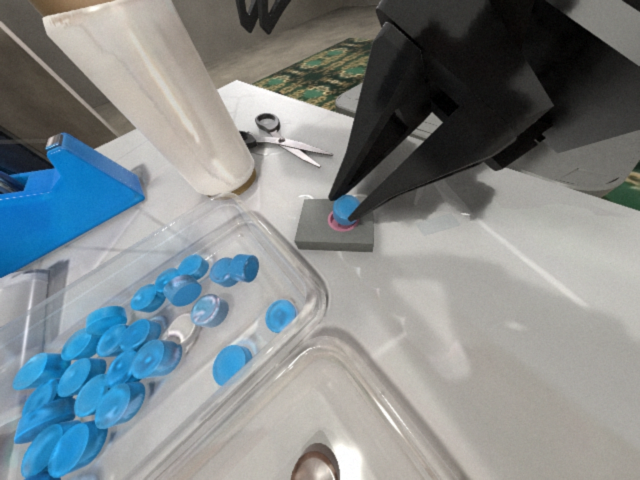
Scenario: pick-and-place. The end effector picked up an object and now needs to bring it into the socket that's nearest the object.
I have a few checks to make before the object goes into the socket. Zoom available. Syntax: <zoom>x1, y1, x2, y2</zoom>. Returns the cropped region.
<zoom>300, 190, 400, 290</zoom>
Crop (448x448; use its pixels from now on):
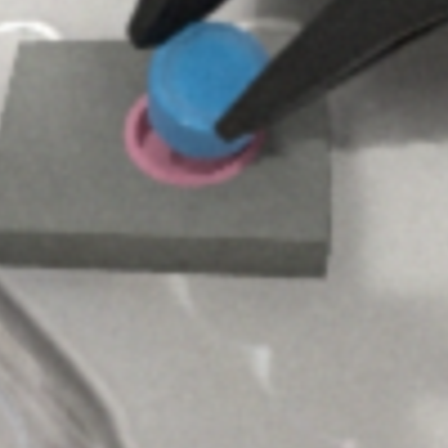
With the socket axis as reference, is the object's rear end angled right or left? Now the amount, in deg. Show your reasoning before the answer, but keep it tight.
Lower end at (203, 108)
10 mm back along its center line: (211, 79)
If it were straight, that would be at (201, 67)
The difference has a component of 9.4 px right
At about 6.43 px/mm, that's 9.4 / 6.43 = 1.5 mm
Its rear end leans asin(1.5 / 10) = 9° that way, so its lower end points left
=> Right, 9 degrees
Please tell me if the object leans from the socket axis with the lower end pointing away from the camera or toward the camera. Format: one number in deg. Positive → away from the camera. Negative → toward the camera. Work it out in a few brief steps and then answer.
Lower end at (203, 108)
10 mm back along its center line: (211, 79)
If it were straight, that would be at (201, 67)
The difference has a component of 11.3 px toward the camera
At about 4.75 px/mm, that's 11.3 / 4.75 = 2.4 mm
Its rear end leans asin(2.4 / 10) = 14° that way, so its lower end points away from the camera
=> 14
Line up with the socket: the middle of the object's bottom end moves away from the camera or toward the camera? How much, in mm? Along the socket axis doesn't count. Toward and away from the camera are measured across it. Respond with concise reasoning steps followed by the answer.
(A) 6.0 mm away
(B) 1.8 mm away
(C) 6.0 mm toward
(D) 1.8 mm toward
Lower end at (203, 108), socket at (194, 128)
Gap along the axis ≈ 2.9 mm
Pushed straight in, it lands at (204, 119)
Its miss has a component of 8.2 px away from the camera
Scale that way ≈ 4.57 px/mm
Offset = 8.2 / 4.57 = 1.8 mm
=> D
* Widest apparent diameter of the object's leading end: 115 px
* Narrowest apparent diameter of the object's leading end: 102 px
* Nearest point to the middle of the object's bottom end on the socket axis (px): (193, 117)
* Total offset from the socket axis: 2.6 mm
